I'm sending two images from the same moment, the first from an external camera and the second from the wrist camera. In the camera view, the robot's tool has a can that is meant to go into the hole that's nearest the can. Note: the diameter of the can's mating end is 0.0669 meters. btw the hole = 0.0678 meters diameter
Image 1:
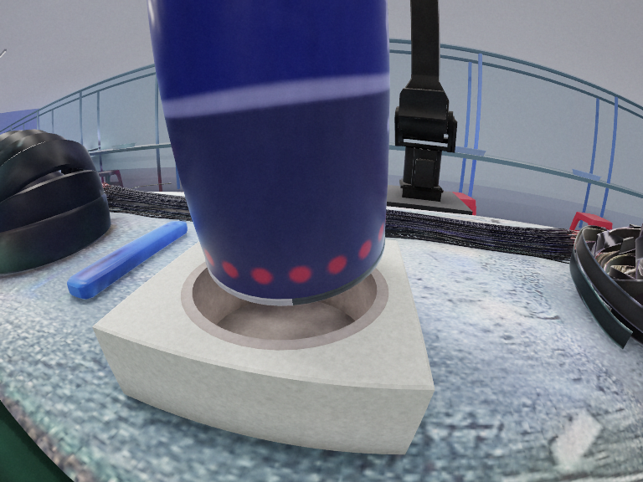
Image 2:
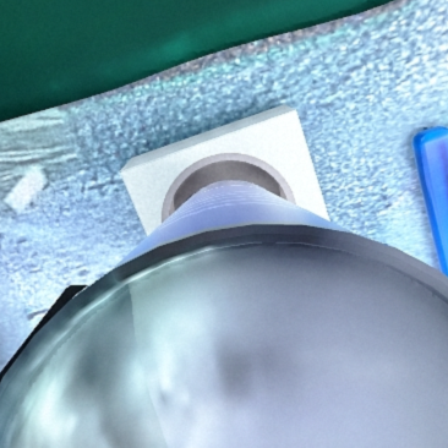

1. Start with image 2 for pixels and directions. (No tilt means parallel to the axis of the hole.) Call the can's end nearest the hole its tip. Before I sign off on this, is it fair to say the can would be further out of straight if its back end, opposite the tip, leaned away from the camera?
No
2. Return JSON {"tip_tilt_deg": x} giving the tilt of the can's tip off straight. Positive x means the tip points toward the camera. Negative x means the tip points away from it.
{"tip_tilt_deg": -15}
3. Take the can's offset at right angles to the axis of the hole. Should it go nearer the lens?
Yes
